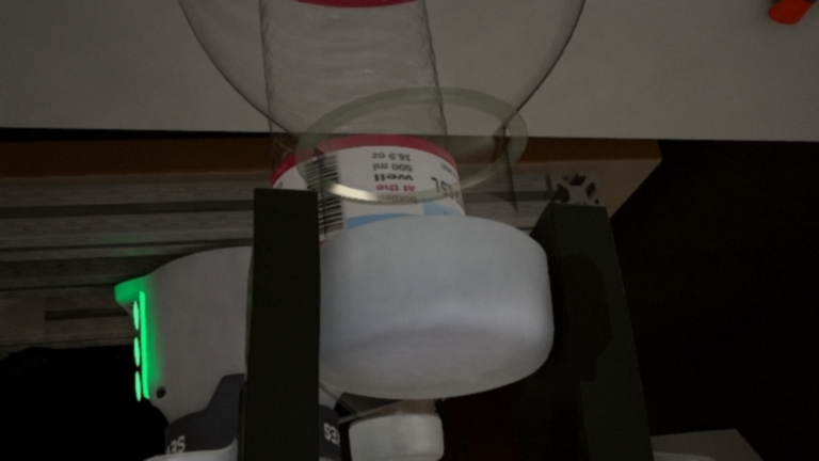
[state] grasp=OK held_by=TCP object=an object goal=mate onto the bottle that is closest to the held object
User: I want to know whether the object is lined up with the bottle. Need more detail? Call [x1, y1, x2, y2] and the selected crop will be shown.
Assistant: [210, 41, 630, 461]
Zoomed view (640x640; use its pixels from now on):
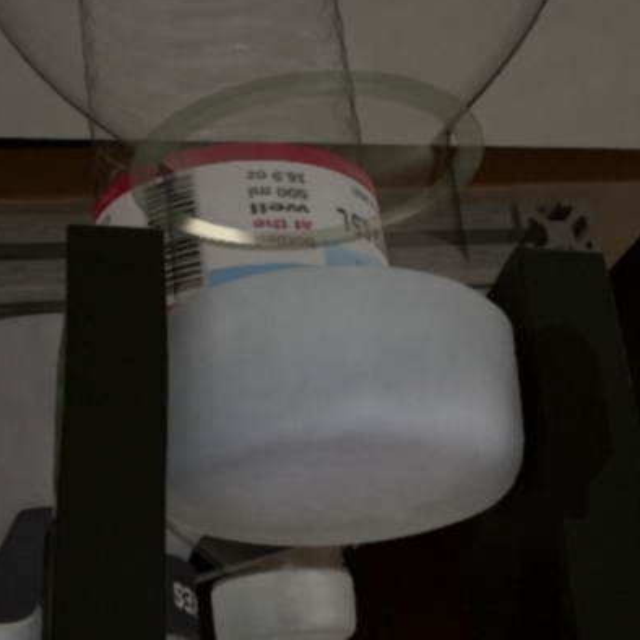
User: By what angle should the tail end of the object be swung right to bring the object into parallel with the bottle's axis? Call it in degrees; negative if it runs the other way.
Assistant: +3
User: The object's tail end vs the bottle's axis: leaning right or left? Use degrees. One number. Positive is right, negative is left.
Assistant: -3
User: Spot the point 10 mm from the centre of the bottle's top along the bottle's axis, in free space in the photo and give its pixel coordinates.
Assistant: [338, 419]
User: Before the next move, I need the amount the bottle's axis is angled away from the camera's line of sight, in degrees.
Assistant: 67
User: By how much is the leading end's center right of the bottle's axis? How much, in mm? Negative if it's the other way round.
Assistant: -0.4
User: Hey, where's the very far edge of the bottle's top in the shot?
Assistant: [329, 344]
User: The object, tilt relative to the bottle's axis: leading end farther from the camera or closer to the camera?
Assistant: farther
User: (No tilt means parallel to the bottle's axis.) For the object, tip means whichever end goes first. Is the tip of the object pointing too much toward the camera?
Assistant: No
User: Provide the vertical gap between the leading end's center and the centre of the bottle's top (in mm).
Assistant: 3.8
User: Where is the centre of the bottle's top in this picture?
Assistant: [322, 293]
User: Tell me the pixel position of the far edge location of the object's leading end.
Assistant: [332, 418]
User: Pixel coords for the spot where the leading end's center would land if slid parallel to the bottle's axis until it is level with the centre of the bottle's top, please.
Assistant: [318, 304]
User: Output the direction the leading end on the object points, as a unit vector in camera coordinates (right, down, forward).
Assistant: [-0.05, -0.89, 0.46]
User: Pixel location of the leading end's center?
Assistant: [324, 350]
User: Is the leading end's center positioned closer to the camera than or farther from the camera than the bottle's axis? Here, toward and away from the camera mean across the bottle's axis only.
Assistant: farther
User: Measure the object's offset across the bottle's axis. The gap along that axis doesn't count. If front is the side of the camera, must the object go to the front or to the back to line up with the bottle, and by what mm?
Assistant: To the front, 2.1 mm.
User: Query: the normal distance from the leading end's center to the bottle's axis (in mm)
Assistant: 2.2
